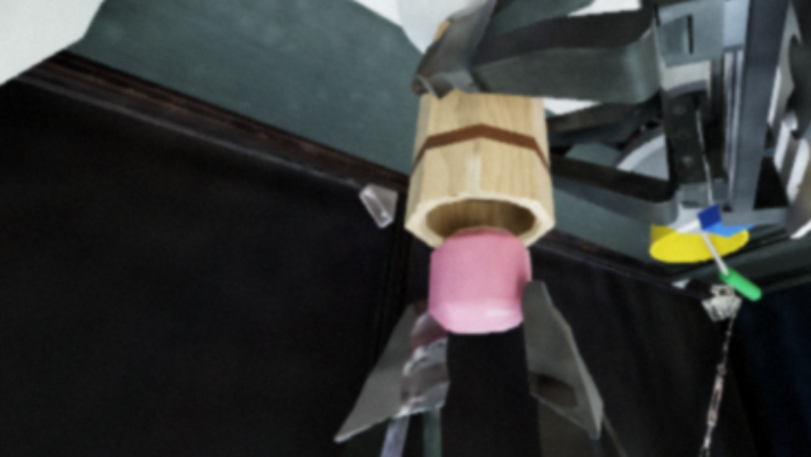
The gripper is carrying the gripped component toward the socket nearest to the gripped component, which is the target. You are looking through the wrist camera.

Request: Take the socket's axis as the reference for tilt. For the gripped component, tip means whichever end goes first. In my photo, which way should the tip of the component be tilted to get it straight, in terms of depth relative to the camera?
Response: Away from the camera
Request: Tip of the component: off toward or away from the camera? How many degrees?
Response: Toward, 3°
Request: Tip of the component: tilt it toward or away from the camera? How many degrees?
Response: Away, 3°
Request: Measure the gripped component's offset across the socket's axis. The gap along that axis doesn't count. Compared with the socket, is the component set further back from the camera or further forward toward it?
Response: Further back
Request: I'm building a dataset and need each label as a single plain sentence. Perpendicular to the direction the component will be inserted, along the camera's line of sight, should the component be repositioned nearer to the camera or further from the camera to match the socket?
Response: It should be repositioned nearer to the camera.
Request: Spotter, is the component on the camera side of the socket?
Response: No
